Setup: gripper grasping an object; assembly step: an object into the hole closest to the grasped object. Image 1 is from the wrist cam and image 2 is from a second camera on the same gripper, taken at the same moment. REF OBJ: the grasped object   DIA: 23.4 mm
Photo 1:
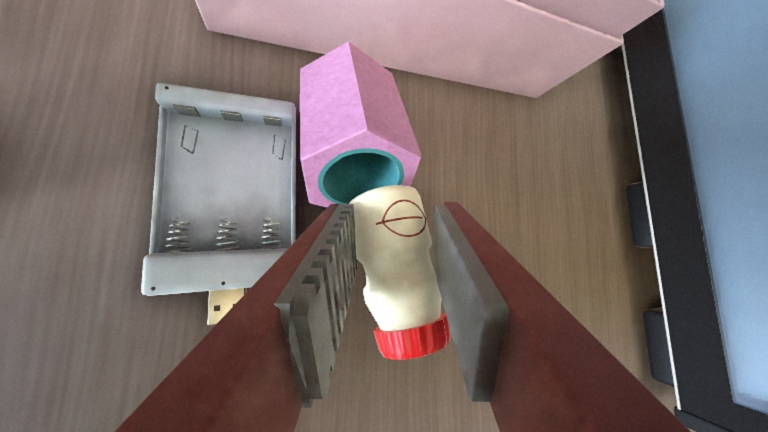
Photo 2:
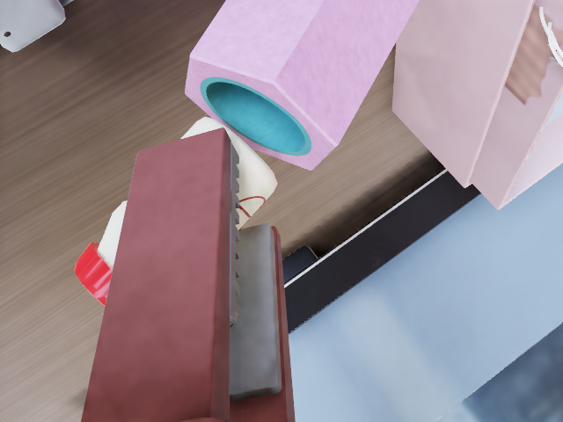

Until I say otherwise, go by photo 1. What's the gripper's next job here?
Tilt the object's back end 17° closer to the camera, pivoting on its leading end. Move the object 5.4 mm left and 3.6 mm closer to the camera. Then guide it straight in.
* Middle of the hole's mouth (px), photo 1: (362, 181)
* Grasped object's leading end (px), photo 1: (382, 197)
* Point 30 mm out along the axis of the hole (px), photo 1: (377, 272)
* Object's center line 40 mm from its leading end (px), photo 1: (411, 330)
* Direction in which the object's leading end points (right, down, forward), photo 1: [-0.21, -0.95, 0.25]
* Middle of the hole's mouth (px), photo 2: (255, 118)
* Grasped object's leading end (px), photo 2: (243, 147)
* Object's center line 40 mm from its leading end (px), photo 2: (121, 280)
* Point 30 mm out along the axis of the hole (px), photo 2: (183, 236)
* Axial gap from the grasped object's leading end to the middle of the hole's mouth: 4.9 mm
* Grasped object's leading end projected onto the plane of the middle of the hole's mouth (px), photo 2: (254, 130)
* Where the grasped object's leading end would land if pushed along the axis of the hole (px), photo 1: (379, 185)
